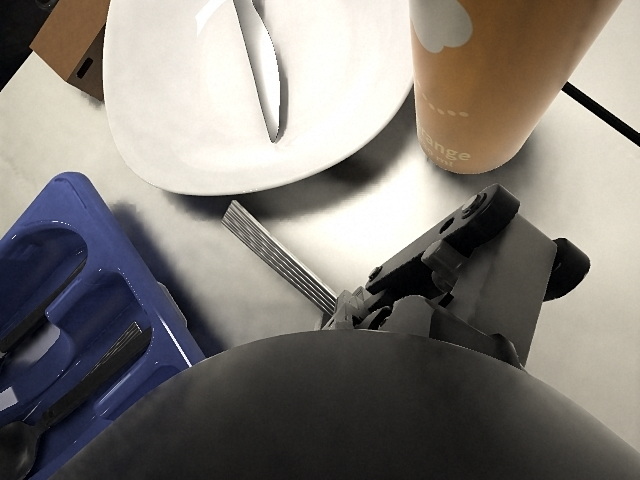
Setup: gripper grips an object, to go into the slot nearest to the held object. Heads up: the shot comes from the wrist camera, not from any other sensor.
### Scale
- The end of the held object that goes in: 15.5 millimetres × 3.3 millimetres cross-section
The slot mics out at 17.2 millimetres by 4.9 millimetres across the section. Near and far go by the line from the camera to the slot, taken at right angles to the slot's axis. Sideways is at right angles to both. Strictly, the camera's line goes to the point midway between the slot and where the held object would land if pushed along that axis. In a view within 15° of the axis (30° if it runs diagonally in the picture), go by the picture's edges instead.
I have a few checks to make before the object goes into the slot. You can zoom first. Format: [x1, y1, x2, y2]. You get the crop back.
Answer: [0, 30, 320, 350]
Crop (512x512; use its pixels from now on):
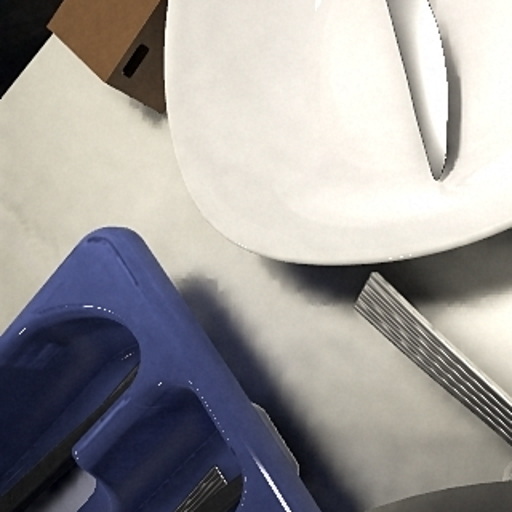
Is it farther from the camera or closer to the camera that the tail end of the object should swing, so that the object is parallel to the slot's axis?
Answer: Farther
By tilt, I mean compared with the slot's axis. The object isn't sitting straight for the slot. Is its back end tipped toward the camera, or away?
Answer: Toward
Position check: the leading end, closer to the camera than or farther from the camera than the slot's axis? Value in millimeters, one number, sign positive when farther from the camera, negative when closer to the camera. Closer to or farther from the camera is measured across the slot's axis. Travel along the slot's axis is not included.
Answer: -7
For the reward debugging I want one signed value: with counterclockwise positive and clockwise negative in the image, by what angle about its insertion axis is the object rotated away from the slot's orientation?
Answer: 11°
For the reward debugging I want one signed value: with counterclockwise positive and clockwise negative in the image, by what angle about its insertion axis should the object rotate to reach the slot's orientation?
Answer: -11°
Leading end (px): x=363, y=288
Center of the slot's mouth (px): x=135, y=60
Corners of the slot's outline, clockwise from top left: x=140, y=42, x=150, y=48, x=130, y=78, x=120, y=72
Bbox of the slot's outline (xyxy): [120, 42, 150, 78]
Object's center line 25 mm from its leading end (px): x=408, y=330
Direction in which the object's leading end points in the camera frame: [-0.71, -0.60, 0.36]
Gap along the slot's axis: 178 mm
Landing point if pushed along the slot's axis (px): x=115, y=57
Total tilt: 3 deg
